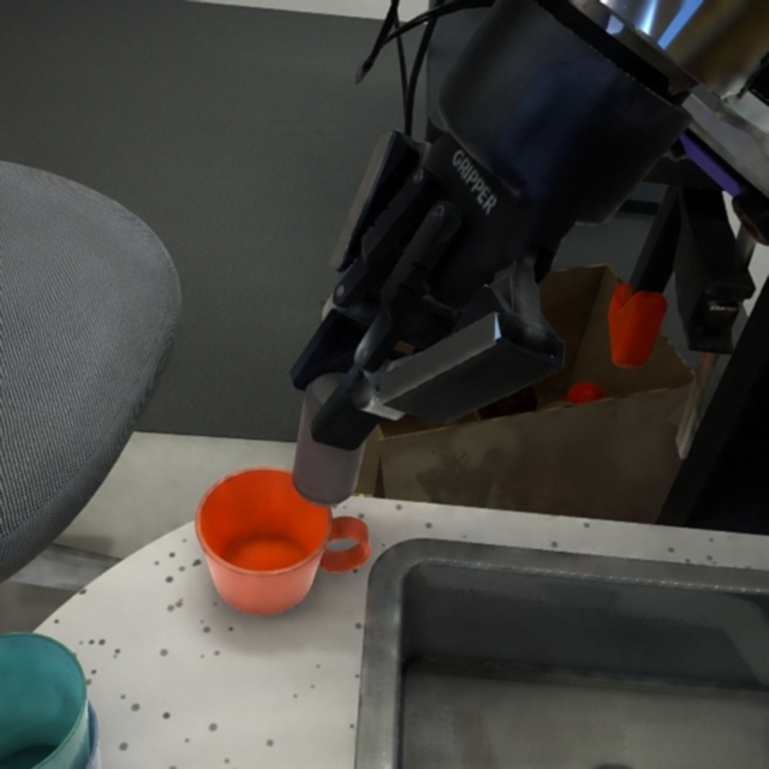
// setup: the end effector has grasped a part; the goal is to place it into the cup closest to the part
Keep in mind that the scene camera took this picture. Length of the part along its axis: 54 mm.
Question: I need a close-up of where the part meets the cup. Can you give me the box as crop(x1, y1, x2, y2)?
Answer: crop(100, 350, 470, 720)
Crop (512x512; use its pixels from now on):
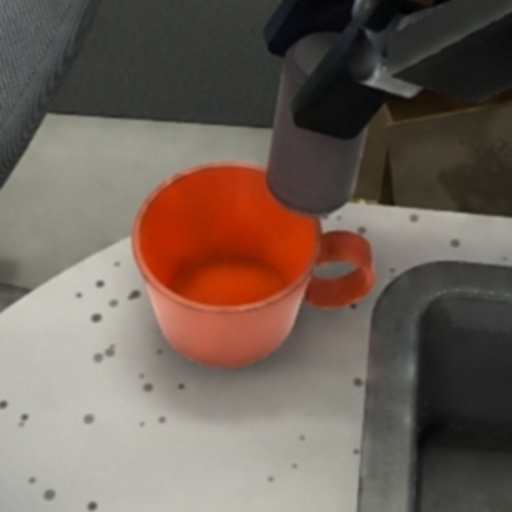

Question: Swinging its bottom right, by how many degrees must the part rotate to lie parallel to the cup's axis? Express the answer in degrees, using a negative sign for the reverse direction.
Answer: 5

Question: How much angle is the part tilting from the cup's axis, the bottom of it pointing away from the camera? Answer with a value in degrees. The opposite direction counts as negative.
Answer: -5

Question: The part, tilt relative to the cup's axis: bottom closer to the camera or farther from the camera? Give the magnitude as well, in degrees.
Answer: closer, 5°

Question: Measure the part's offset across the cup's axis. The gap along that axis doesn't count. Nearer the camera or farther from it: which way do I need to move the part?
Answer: Nearer the camera.

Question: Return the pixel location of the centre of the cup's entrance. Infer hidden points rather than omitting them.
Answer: (228, 232)

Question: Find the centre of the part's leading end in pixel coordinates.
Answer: (308, 189)

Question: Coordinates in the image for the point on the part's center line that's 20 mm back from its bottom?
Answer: (317, 142)

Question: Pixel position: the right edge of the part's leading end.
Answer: (348, 193)

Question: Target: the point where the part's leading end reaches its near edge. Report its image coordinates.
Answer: (308, 218)

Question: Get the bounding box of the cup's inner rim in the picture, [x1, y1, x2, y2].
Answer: [139, 166, 315, 305]

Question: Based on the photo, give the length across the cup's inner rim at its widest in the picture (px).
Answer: 176 px

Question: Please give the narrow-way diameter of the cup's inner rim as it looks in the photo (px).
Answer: 139 px

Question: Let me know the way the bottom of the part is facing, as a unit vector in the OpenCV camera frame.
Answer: [-0.18, 0.77, 0.61]

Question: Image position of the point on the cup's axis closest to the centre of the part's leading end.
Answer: (228, 216)

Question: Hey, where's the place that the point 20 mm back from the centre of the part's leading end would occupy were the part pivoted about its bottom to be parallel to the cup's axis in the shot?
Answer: (311, 146)

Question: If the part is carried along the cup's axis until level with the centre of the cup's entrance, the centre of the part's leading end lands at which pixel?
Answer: (307, 205)

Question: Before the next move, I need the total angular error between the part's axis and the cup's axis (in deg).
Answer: 7°
